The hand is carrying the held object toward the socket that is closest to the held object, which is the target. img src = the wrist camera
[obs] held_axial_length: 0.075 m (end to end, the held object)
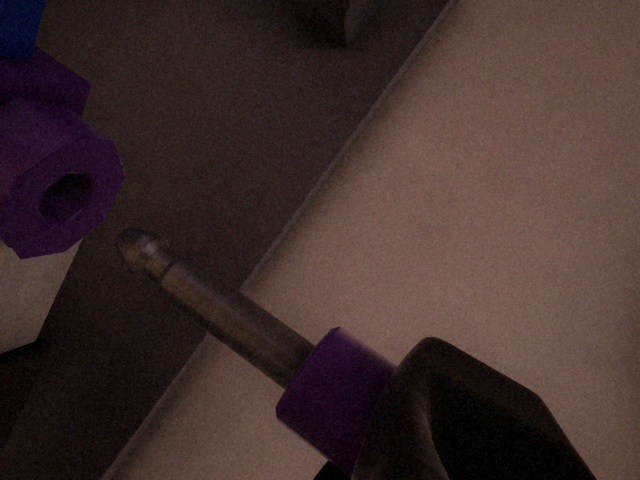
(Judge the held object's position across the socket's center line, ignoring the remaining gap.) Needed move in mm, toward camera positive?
6.2 mm
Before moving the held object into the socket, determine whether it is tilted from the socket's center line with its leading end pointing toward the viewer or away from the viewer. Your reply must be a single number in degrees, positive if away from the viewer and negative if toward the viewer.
2
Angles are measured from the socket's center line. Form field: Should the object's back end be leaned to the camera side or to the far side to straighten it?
The back end should be leaned 2° to the far side.
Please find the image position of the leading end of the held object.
(123,237)
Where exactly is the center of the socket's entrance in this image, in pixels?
(67,199)
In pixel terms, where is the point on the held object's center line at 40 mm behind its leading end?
(317,380)
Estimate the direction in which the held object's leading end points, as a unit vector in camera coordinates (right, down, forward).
[-0.82, -0.54, 0.20]
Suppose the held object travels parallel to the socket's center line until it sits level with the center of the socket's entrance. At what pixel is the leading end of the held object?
(87,211)
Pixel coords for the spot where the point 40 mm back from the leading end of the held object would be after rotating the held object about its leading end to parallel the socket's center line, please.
(319,378)
